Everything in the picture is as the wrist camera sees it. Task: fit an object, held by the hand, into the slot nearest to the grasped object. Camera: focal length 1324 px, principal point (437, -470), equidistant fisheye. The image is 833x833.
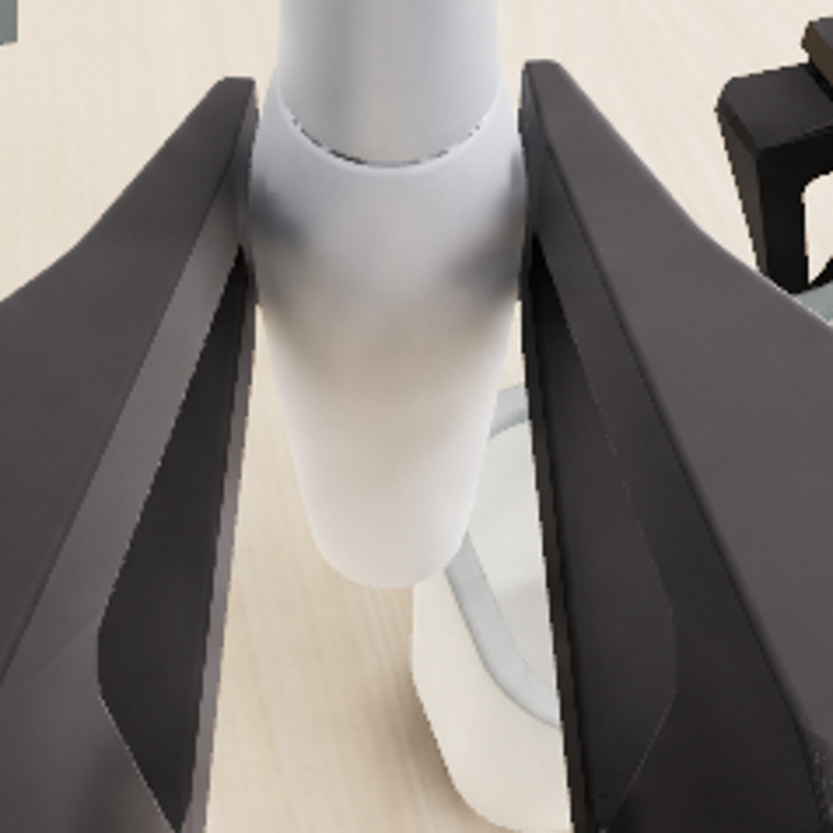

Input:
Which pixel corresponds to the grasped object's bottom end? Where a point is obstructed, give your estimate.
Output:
(388, 521)
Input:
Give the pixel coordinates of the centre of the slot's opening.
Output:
(565, 556)
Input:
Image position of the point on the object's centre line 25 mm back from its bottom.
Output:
(387, 487)
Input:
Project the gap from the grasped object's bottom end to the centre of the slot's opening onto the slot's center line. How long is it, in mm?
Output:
23.2 mm
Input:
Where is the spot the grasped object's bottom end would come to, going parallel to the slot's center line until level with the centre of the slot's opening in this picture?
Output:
(385, 572)
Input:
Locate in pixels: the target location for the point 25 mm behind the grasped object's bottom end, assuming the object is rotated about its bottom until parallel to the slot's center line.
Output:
(392, 455)
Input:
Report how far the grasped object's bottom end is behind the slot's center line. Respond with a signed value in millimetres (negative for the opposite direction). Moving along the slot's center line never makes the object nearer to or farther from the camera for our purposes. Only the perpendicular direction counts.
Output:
-9.0
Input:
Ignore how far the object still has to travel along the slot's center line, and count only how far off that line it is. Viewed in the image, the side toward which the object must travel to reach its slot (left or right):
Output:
Right
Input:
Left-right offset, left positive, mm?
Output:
30.1 mm
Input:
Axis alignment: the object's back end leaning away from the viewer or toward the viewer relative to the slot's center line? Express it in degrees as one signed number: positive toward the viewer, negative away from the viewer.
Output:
12
